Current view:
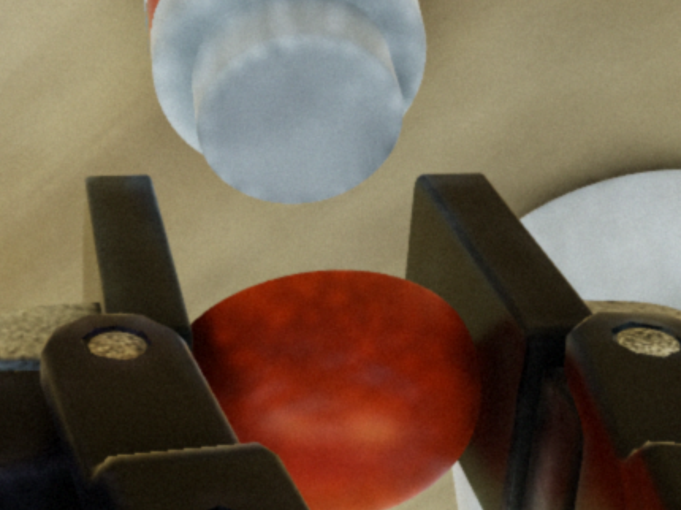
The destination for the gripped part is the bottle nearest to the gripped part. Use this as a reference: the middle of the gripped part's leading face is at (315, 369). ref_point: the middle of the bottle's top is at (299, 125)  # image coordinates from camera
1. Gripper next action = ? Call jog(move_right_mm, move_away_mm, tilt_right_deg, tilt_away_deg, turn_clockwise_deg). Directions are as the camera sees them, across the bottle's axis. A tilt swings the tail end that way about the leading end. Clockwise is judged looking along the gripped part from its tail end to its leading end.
jog(2.8, -9.7, -1, -9, 0)
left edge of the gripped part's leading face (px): (163, 394)
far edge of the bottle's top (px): (313, 206)
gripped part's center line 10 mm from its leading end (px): (332, 454)
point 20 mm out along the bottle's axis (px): (322, 241)
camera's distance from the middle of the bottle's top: 16.9 cm
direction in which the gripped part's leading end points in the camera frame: [-0.01, -0.71, 0.71]
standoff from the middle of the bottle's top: 27.4 mm
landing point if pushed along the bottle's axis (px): (286, 200)
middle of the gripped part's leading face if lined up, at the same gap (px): (331, 290)
